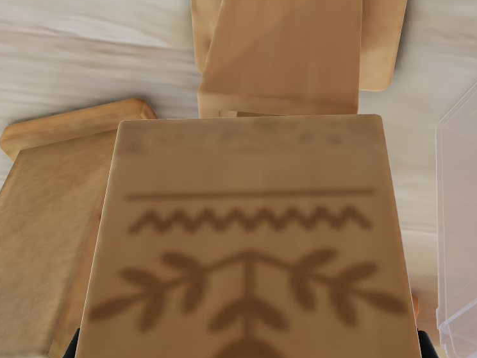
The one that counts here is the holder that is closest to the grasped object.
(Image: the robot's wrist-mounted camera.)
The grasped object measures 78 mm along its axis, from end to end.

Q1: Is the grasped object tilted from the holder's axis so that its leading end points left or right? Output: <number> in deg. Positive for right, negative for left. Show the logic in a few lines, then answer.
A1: Leading end at [256, 197]
20 mm back along its center line: [256, 295]
If it were straight, that would be at [241, 294]
The difference has a component of 14.9 px right
At about 6.2 px/mm, that's 14.9 / 6.2 = 2.4 mm
Its tail end leans asin(2.4 / 20) = 7° that way, so its leading end points left
Final answer: -7
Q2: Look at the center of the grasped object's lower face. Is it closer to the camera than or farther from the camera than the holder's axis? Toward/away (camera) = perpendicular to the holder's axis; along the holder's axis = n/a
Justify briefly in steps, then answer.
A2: Leading end at [256, 197], holder at [275, 153]
Gap along the axis ≈ 18.4 mm
Pushed straight on, it lands at [267, 125]
Its miss has a component of 27.1 px closer to the camera
Scale that way ≈ 3.37 px/mm
Offset = 27.1 / 3.37 = 8.0 mm
Final answer: closer
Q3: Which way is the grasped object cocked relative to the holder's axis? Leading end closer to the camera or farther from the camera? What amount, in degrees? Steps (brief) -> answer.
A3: If it were straight, the grasped object would be seen about 52° from end-on
It's seen about 52° from end-on
Its tail end leans 52 - 52 = 0°
Final answer: 0°
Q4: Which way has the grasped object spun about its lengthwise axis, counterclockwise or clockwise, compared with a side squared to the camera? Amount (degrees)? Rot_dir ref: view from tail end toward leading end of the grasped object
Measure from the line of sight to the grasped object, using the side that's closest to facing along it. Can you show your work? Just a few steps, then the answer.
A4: Across its leading end, its midline runs from [139, 200] to [373, 193]
Square to the camera, that would run from [138, 197] to [373, 197]
So it's rolled about 3° counterclockwise
Final answer: 3° counterclockwise
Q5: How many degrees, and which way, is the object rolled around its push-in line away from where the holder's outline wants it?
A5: 3° counterclockwise.
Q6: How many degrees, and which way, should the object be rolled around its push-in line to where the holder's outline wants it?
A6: 3° clockwise.
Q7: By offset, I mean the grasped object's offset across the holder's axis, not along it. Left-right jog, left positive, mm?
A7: -2.3 mm
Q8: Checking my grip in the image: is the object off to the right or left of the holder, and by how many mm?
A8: Left, 2.3 mm
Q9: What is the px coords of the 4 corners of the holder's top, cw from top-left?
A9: [195, 91], [360, 106], [344, 207], [202, 193]
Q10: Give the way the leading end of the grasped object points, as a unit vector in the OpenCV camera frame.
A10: [-0.01, -0.72, 0.69]
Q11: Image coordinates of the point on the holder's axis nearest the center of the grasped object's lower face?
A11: [264, 225]
